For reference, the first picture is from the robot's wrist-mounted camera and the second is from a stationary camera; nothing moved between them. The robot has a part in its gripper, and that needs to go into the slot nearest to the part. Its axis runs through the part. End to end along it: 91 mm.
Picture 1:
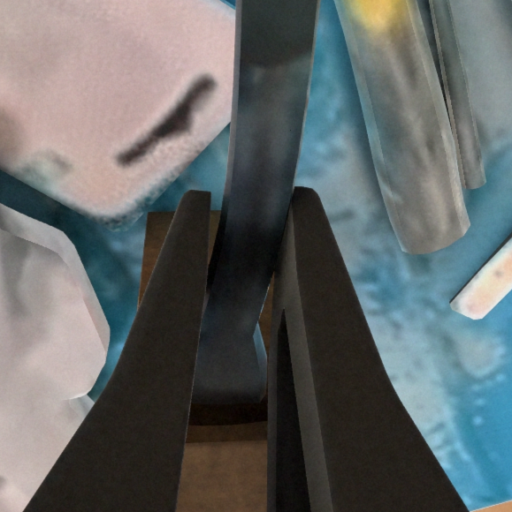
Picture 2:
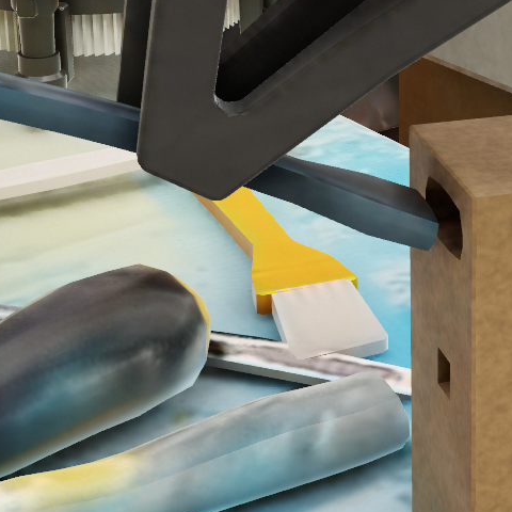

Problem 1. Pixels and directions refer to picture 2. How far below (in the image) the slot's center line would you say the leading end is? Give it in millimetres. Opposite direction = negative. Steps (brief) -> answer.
Leading end at (423, 220), slot at (443, 216)
Gap along the axis ≈ 3.5 mm
Pushed straight in, it lands at (444, 217)
Its miss has a component of 1.4 px toward the bottom of the picture
Scale that way ≈ 6.13 px/mm
Offset = 1.4 / 6.13 = 0.2 mm
Answer: 0.2

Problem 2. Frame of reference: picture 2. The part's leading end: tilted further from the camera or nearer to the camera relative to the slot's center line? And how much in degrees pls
Further, 4°

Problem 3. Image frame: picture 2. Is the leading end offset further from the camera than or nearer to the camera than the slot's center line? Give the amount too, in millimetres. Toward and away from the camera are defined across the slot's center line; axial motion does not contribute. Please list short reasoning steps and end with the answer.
Picture 2: leading end at (423, 220), slot at (443, 216)
Picture 1: leading end at (214, 389), slot at (217, 405)
Let g be the gap along the axis, d the offset away from picture 2's camera, and s the offset downward in picture 2
s ≈ 0.2 mm
In picture 2 it looks 3.2 mm out along the axis: 0.96 g + 0.27 d = 3.2
In picture 1 it looks -0.4 mm across the axis (right is positive): 0.92 d - 0.38 s = -0.4
Solving: g = 3.4 mm, d = -0.4 mm
Answer: Nearer, 0.4 mm

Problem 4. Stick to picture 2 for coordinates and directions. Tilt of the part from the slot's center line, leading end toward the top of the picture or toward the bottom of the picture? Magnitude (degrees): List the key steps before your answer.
Leading end at (423, 220)
50 mm back along its center line: (123, 137)
If it were straight, that would be at (111, 256)
The difference has a component of 115.9 px toward the top of the picture
At about 6.52 px/mm, that's 115.9 / 6.52 = 17.8 mm
Its tail end leans asin(17.8 / 50) = 21° that way, so its leading end points toward the bottom of the picture
Answer: Down, 21°

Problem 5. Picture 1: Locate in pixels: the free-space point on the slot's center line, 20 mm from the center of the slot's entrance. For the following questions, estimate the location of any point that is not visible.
(215, 308)

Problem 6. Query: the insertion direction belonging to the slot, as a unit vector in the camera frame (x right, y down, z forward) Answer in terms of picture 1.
[-0.01, 0.85, 0.53]

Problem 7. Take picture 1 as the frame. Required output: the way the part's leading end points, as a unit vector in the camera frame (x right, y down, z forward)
[-0.10, 0.61, 0.79]

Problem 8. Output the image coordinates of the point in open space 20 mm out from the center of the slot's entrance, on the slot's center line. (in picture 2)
(323, 230)

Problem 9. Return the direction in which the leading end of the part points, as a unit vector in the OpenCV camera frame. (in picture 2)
[0.88, 0.25, 0.40]

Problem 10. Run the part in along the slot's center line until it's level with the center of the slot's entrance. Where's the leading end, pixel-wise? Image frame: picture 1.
(215, 405)

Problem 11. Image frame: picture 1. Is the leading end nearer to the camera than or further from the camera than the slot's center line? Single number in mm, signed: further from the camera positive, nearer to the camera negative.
0.1
